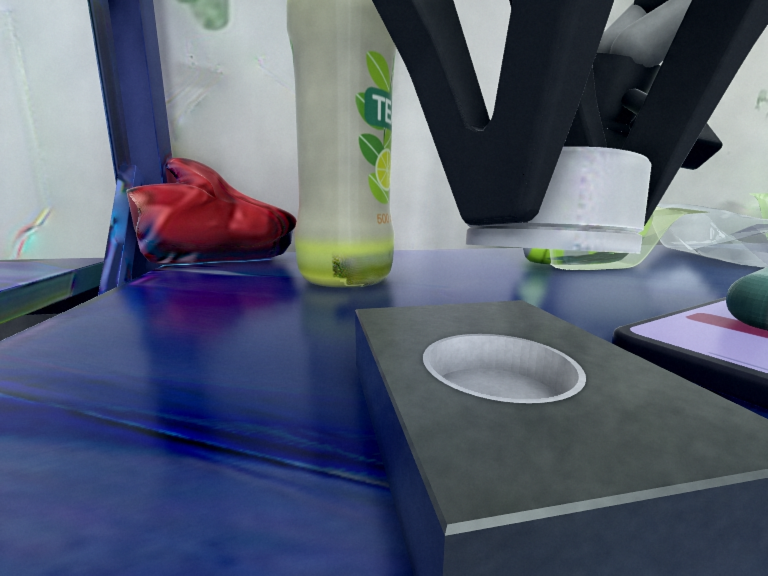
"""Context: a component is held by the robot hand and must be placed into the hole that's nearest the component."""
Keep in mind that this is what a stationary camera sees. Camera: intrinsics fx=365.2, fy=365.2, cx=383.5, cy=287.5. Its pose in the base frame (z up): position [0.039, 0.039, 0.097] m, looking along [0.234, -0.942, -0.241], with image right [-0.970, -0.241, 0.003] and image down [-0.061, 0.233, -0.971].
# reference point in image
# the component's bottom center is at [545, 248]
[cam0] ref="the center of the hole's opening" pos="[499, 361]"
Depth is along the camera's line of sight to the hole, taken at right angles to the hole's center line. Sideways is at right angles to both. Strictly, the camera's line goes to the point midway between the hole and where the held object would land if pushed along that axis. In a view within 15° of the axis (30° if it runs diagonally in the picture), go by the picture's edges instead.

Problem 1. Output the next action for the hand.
Swing the component's upper end 7° toward the viewer, pivoting on its bottom. Move the component 6.8 mm to the left and 1.3 mm away from the viewer. Then slide it straight in.
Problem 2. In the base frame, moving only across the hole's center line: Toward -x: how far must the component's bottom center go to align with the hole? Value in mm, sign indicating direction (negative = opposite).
-6.6
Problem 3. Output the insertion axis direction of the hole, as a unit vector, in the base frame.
[0.00, 0.00, -1.00]
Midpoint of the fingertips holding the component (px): [556, 228]
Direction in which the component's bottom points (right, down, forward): [-0.05, 0.99, 0.13]
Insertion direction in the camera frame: [0.00, 0.97, 0.24]
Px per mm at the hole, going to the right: 4.7
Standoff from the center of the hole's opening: 25.9 mm
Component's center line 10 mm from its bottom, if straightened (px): [551, 196]
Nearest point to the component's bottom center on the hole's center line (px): [509, 246]
